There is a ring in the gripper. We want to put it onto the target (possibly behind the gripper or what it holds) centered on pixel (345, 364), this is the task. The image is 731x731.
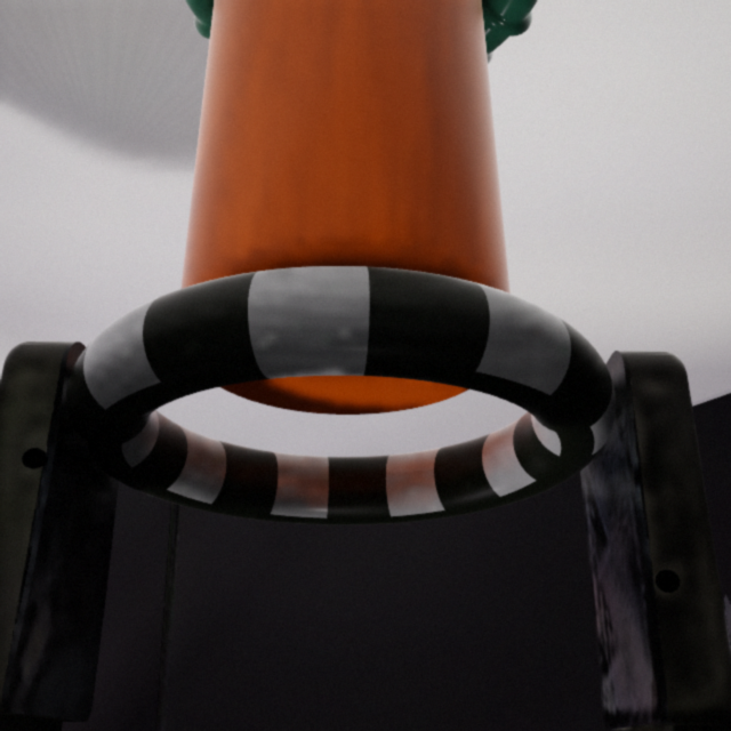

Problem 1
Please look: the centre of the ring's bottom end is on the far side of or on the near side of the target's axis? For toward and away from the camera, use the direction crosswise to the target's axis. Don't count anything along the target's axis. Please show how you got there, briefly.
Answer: Leading end at (342, 386), target at (345, 364)
Gap along the axis ≈ 3.8 mm
Pushed straight on, it lands at (343, 357)
Its miss has a component of 7.4 px to the near side
Scale that way ≈ 3.53 px/mm
Offset = 7.4 / 3.53 = 2.1 mm
Answer: Near side

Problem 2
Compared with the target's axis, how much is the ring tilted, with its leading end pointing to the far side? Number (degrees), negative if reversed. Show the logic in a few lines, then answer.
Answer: If it were straight, the ring would be seen about 67° from end-on
It's seen about 67° from end-on
Its rear end leans 67 - 67 = 0°
Answer: 0

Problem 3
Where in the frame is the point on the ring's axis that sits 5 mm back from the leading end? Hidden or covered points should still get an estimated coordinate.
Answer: (342, 427)

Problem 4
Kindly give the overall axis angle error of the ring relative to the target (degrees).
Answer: 0
